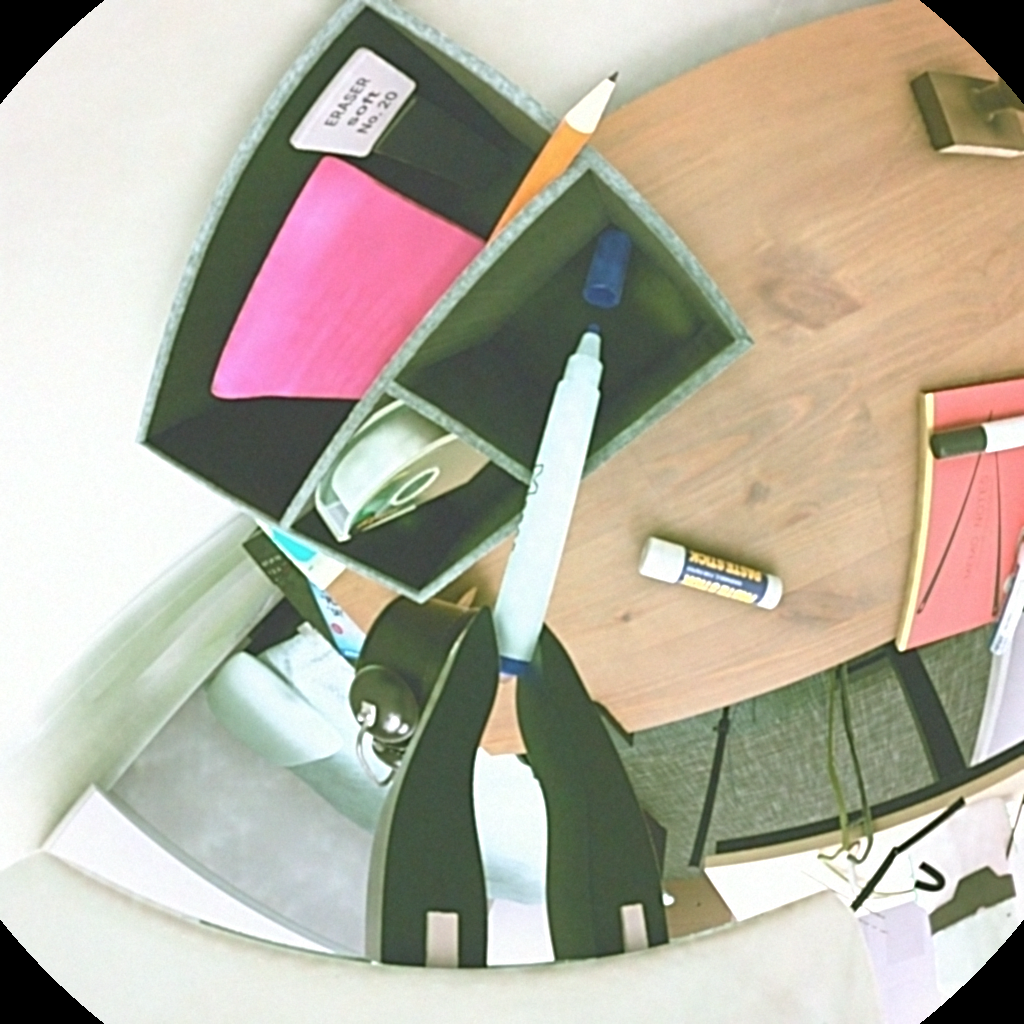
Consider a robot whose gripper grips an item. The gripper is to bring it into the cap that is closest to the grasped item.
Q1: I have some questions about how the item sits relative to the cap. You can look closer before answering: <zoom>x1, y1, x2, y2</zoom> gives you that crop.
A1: <zoom>510, 250, 660, 400</zoom>
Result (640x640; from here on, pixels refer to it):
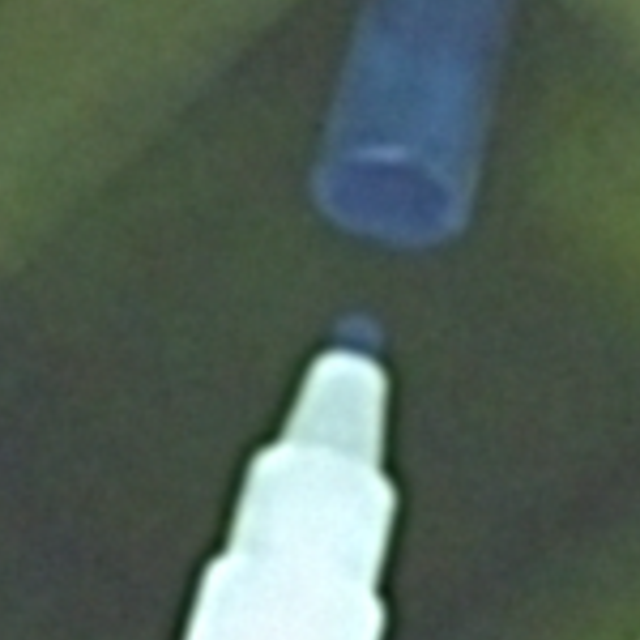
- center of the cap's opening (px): (389, 199)
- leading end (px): (361, 324)
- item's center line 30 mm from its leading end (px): (290, 608)
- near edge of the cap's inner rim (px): (399, 161)
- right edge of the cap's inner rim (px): (452, 216)
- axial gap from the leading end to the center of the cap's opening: 18.7 mm
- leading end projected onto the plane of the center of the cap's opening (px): (401, 167)
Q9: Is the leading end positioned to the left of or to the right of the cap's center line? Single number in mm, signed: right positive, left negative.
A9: 0.4
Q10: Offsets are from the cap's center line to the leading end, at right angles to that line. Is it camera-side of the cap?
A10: Yes.
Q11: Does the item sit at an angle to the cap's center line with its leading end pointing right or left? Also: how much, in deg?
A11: left, 1°
